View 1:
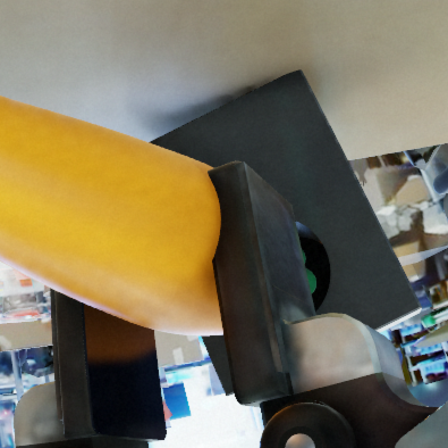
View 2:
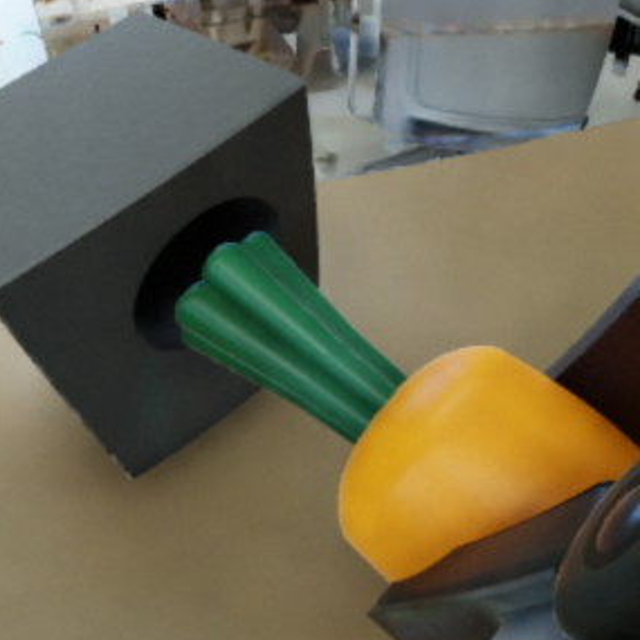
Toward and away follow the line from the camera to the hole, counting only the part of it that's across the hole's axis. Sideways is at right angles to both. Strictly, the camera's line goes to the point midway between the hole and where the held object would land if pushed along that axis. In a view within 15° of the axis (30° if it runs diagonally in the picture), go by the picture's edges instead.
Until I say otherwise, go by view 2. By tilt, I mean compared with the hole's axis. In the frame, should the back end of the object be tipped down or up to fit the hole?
down
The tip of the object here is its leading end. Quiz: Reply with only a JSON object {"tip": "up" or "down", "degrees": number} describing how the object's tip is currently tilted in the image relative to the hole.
{"tip": "down", "degrees": 4}
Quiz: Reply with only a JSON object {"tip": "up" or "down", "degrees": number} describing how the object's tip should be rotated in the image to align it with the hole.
{"tip": "up", "degrees": 4}
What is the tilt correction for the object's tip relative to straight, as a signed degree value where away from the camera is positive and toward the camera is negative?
+6°
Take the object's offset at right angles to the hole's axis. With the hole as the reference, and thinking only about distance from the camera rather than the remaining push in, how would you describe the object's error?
Closer to the camera than the target
